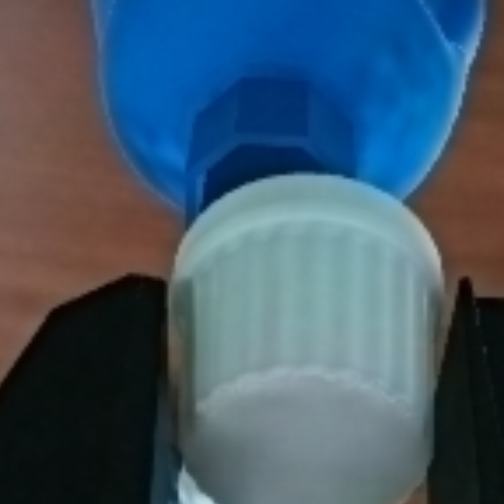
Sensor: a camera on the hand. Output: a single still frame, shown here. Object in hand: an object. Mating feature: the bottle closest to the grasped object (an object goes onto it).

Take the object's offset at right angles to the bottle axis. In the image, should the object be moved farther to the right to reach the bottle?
No
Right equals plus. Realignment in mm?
-4.3 mm
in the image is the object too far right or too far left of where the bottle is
too far right
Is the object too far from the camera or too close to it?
Too close to the camera, by 4.7 mm.
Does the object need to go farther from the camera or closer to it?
Farther from the camera, by 4.7 mm.
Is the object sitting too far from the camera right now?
No
